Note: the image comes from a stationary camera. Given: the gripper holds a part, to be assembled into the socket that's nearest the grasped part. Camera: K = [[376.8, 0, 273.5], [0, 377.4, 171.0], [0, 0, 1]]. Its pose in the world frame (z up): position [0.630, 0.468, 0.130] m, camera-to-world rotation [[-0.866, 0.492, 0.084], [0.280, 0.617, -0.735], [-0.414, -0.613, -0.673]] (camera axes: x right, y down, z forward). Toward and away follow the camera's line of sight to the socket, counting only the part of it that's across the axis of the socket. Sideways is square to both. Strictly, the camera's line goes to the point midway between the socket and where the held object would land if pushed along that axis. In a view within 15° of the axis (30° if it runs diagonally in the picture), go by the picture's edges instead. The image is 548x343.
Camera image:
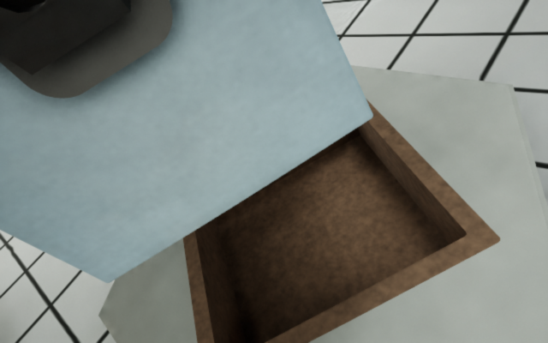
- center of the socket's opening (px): [293, 205]
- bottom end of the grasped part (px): [210, 121]
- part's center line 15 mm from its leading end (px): [177, 83]
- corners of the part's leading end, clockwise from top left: [118, 122], [278, 9], [376, 119], [110, 286]
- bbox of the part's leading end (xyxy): [110, 9, 376, 286]
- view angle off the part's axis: 60 deg
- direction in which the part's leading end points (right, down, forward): [0.47, 0.57, 0.67]
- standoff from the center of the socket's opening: 36.7 mm
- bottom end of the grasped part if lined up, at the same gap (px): [241, 128]
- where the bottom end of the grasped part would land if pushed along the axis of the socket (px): [265, 194]
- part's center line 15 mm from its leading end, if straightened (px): [180, 81]
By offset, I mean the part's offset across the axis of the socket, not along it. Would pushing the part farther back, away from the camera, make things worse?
Yes
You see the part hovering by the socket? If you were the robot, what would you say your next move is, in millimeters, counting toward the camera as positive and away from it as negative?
+12.1 mm
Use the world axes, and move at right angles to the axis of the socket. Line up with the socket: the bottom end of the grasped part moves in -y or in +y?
+y
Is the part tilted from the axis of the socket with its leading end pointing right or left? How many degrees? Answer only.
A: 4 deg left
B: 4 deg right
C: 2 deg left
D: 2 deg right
B
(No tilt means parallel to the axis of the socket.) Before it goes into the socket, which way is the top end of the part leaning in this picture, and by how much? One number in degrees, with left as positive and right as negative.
4°
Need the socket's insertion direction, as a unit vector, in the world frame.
[0.00, 0.00, -1.00]
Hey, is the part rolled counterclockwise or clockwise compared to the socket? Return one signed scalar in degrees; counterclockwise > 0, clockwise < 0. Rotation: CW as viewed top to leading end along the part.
-1
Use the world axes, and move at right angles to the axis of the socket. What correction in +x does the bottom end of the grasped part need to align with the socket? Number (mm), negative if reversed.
-7.6
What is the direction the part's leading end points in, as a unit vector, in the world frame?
[-0.07, -0.01, -1.00]
